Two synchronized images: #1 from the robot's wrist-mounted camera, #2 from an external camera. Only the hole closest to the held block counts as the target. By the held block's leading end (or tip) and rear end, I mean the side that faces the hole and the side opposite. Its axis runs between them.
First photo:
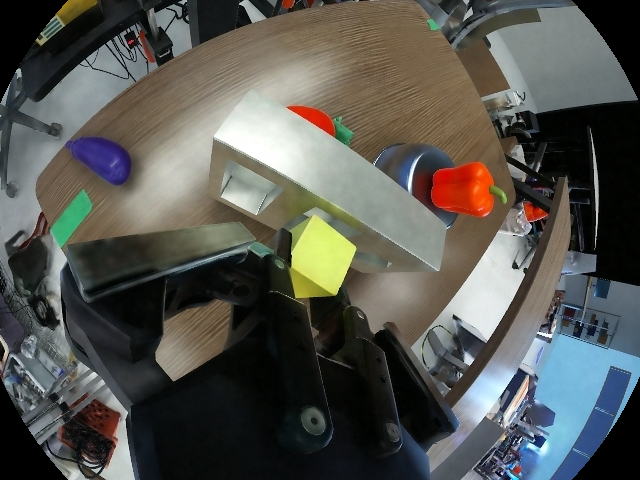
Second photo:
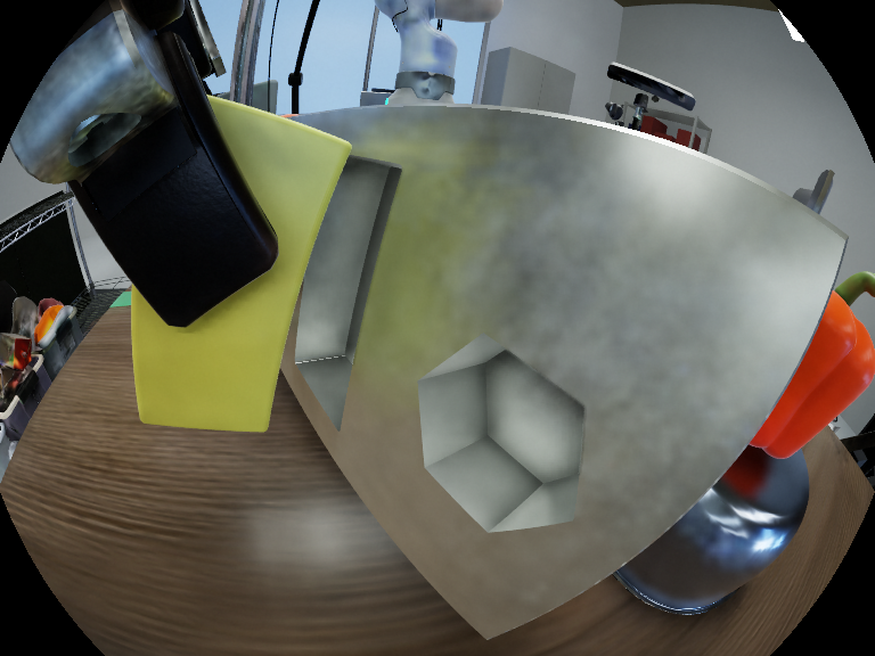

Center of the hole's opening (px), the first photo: (315, 229)
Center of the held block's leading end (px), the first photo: (309, 243)
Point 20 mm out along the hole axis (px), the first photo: (303, 259)
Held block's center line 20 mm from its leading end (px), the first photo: (294, 271)
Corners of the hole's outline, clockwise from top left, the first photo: (279, 226), (316, 206), (363, 233), (314, 244)
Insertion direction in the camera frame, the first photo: [0.34, -0.90, 0.29]
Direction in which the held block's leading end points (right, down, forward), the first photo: [0.40, -0.79, 0.47]
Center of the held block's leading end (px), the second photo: (284, 281)
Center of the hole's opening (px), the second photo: (328, 291)
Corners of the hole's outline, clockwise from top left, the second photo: (331, 151), (403, 165), (339, 433), (294, 362)
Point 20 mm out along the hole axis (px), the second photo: (242, 295)
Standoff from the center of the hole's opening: 10.4 mm
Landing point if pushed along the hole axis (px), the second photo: (328, 280)
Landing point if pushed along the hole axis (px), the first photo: (314, 228)

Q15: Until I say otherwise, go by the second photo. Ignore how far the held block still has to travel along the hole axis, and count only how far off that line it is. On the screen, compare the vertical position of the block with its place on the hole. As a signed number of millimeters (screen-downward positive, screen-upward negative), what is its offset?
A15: -2.4 mm

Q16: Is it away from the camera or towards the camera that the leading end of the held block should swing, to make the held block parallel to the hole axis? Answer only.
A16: Away

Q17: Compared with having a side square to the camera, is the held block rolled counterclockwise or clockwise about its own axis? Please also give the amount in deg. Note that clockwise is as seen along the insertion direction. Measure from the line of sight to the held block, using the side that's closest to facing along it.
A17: Clockwise, 20.6°

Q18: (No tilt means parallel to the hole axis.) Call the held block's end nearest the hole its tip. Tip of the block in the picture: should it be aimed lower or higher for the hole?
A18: higher

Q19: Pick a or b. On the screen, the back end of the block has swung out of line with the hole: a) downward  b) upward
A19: b

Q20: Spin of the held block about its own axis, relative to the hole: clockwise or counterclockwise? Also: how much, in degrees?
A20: Clockwise, 0.5°

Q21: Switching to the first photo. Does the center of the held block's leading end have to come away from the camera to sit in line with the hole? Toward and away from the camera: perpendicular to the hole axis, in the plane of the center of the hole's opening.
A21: Yes

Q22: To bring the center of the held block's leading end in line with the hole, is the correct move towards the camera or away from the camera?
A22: Away
